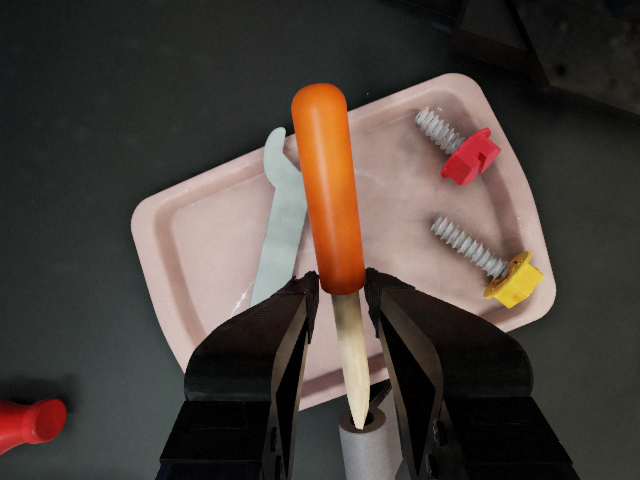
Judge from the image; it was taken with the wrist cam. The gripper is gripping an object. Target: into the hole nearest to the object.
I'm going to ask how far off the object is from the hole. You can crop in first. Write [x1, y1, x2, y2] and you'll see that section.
[290, 340, 430, 480]
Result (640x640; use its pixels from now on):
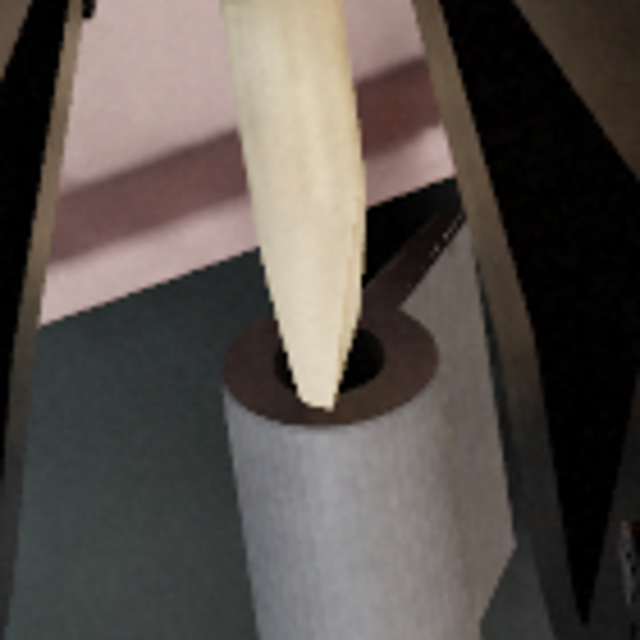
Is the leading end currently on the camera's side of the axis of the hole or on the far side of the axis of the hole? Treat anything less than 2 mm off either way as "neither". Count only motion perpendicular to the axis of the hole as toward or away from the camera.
Camera's side
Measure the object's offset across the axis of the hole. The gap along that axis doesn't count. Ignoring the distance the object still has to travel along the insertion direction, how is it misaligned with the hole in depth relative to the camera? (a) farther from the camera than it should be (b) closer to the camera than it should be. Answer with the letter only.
b
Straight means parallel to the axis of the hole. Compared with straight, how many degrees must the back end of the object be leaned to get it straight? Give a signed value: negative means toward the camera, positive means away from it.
+18°
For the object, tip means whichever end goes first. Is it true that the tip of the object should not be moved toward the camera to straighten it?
No
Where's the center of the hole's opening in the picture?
(329, 359)
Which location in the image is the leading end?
(331, 359)
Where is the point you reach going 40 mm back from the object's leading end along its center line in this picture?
(290, 69)
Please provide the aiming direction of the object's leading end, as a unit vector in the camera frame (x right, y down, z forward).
[0.15, 0.93, 0.34]
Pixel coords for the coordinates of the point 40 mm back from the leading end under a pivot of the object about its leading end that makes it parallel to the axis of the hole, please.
(280, 8)
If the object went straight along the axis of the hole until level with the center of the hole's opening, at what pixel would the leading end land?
(335, 388)
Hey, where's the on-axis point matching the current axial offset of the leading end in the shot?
(325, 330)
